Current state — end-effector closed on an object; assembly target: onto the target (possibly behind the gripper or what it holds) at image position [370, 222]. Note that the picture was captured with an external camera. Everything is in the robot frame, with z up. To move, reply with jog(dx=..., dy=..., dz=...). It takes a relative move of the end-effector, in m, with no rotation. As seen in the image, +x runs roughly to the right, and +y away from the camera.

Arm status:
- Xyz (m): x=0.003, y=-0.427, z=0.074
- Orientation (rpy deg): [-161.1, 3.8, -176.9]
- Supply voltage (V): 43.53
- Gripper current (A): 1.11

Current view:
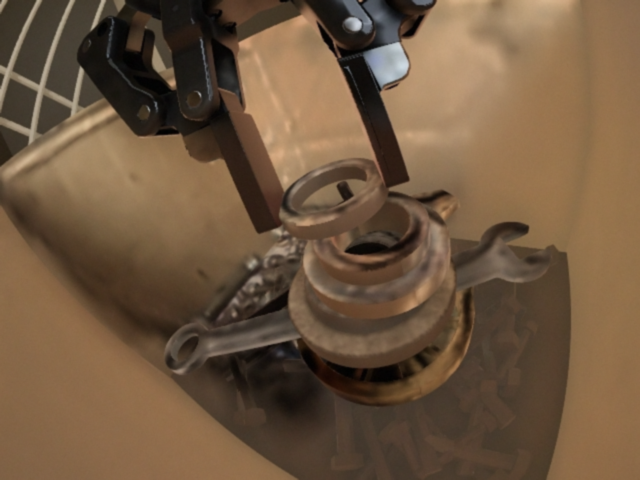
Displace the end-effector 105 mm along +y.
jog(dx=0.000, dy=0.105, dz=0.000)
